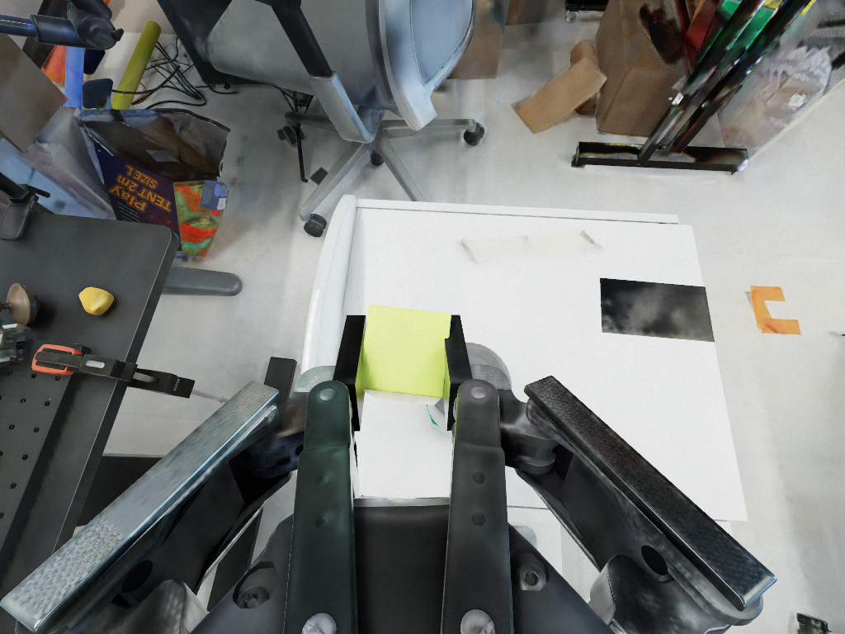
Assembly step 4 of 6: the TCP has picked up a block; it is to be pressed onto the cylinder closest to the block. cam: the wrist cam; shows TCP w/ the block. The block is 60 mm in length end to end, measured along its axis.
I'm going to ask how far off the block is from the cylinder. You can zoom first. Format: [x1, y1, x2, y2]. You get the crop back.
[260, 140, 610, 490]
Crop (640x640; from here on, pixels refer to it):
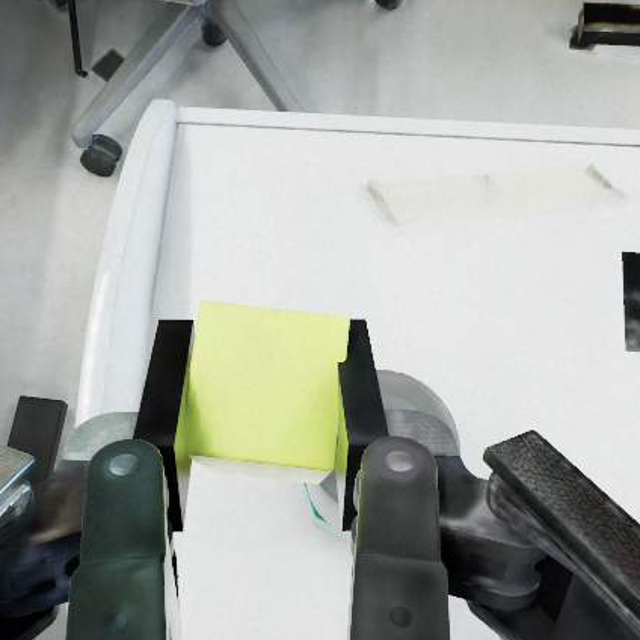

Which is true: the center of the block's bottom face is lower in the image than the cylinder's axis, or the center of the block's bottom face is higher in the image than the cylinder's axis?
Higher

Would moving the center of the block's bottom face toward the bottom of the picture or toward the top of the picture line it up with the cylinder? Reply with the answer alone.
Down

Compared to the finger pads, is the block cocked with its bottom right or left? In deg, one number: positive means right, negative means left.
1

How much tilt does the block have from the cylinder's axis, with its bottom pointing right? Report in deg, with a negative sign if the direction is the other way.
-1

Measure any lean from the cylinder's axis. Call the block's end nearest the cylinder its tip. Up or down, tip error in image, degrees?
Up 5°

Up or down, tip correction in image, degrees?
Down 5°

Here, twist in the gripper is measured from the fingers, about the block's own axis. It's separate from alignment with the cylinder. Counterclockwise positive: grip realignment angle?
+7°
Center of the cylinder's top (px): (382, 446)
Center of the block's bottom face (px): (271, 421)
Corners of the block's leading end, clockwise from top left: (225, 361), (331, 373), (320, 484), (209, 471)
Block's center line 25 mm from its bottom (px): (269, 408)
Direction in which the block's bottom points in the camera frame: [-0.01, 0.25, 0.97]
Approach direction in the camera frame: [0.00, 0.34, 0.94]

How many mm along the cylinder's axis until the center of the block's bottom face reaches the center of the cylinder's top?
Hard to tell when looking along the axis: roughly 8 to 31 mm. A side view would settle it.
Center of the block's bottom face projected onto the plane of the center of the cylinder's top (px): (273, 433)
